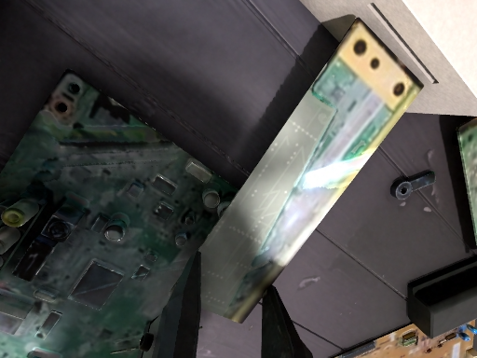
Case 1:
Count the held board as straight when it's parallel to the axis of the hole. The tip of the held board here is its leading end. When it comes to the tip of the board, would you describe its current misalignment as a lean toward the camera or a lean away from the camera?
Toward
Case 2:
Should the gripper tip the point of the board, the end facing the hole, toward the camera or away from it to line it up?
Away from it
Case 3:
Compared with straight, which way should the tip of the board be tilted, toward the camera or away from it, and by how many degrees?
Away from the camera, 3.7°
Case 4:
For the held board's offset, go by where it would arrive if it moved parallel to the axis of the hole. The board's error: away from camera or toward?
Away from the camera.
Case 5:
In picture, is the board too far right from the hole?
No
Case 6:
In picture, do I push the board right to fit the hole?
Yes
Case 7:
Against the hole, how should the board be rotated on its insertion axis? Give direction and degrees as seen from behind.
Clockwise 1.9°
